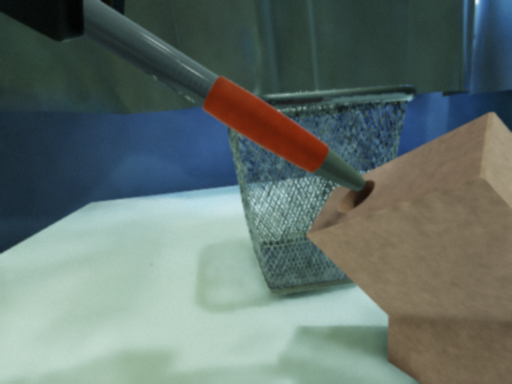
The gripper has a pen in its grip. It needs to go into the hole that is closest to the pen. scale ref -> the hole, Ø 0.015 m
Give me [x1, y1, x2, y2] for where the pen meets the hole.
[210, 90, 400, 280]
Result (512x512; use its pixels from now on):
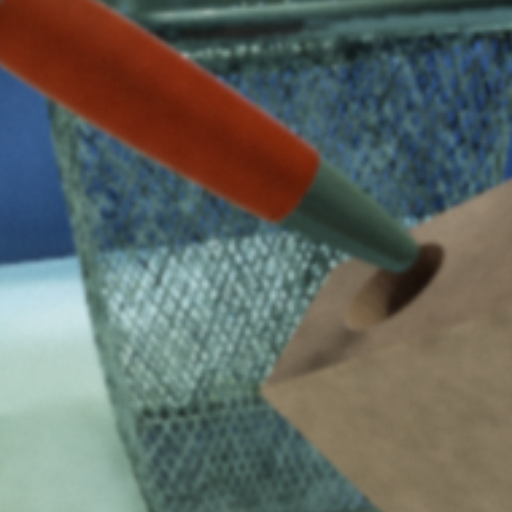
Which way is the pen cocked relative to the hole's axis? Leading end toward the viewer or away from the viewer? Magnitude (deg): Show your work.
If it were straight, the pen would be seen about 70° from end-on
It's seen about 62° from end-on
Its tail end leans 70 - 62 = 8° toward the viewer, so its leading end points away from the viewer
Answer: Away, 8 degrees
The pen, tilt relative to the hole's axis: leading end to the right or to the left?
Right
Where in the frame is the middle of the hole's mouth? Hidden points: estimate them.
[392, 286]
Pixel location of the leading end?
[407, 258]
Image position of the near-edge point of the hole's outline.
[408, 304]
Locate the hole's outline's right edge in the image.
[440, 245]
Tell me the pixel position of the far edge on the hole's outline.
[378, 270]
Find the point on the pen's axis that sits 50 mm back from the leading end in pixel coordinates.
[47, 34]
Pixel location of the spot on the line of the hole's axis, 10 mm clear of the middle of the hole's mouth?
[337, 230]
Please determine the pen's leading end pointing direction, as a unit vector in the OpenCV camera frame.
[0.86, 0.48, 0.18]
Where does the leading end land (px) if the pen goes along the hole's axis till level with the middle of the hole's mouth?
[418, 269]
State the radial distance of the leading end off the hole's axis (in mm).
3.9 mm
